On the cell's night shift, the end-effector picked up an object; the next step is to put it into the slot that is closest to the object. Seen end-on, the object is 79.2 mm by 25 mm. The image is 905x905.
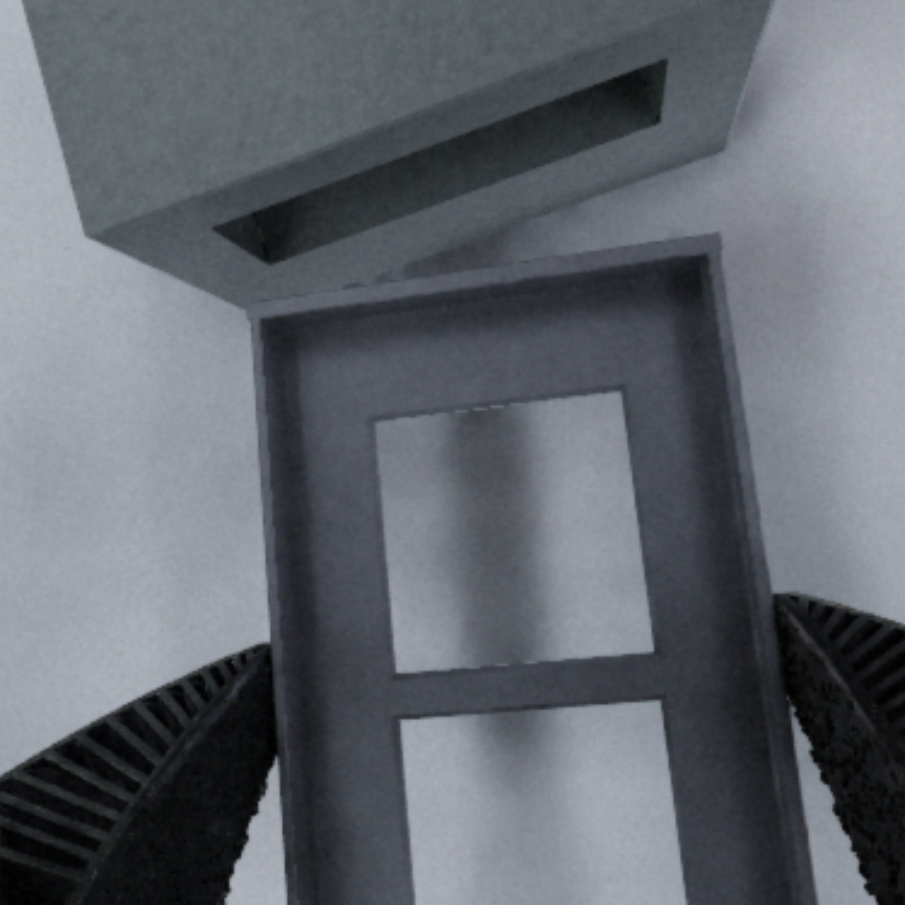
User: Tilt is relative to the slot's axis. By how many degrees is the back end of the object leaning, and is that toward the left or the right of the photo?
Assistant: 11.3°, toward the left.

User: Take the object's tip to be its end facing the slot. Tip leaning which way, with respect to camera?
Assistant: Away from the camera.

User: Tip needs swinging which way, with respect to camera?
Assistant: Toward the camera.

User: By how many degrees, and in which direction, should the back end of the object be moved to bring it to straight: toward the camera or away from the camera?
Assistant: 3.5°, away from the camera
